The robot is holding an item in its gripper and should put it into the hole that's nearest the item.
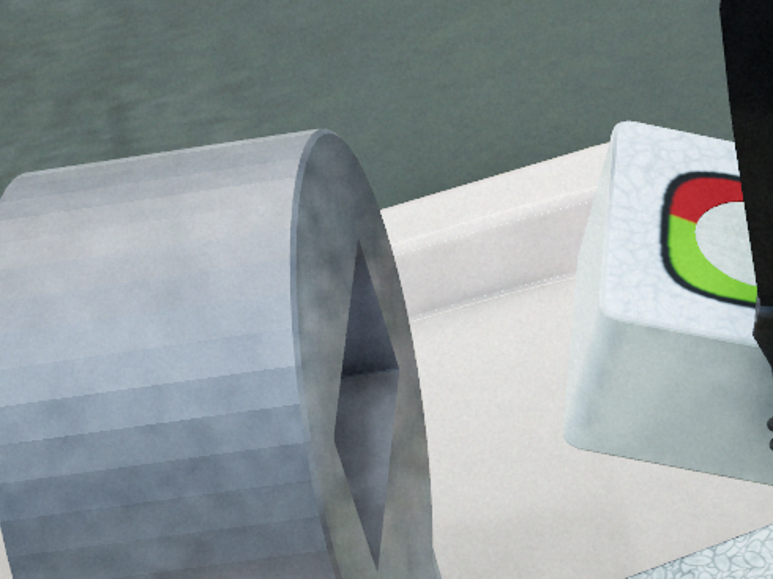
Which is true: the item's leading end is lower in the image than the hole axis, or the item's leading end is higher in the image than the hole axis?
Higher
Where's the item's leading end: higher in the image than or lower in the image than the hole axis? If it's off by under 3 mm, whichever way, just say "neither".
Higher
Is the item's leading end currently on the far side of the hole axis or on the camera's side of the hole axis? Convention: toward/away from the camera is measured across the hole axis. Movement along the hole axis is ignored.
Camera's side
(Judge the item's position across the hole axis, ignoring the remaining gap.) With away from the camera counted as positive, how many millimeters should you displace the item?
16.2 mm
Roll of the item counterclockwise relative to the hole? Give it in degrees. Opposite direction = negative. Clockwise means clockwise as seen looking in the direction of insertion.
0
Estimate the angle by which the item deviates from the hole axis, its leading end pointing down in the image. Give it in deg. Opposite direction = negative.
-19
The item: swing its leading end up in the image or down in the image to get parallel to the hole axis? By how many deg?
Down, 19 degrees
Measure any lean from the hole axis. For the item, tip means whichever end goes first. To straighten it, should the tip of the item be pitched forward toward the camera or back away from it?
The tip should be pitched back away from the camera.
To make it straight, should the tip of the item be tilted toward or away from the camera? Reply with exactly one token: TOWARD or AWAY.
AWAY
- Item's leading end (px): (587, 279)
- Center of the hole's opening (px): (367, 403)
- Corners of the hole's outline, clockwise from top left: (358, 237), (399, 369), (377, 574), (333, 439)
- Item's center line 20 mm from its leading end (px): (750, 311)
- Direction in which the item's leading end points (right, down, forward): [-0.98, -0.19, -0.05]
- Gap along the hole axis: 32.1 mm
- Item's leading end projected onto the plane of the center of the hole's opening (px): (326, 316)
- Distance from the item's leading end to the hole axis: 19.7 mm
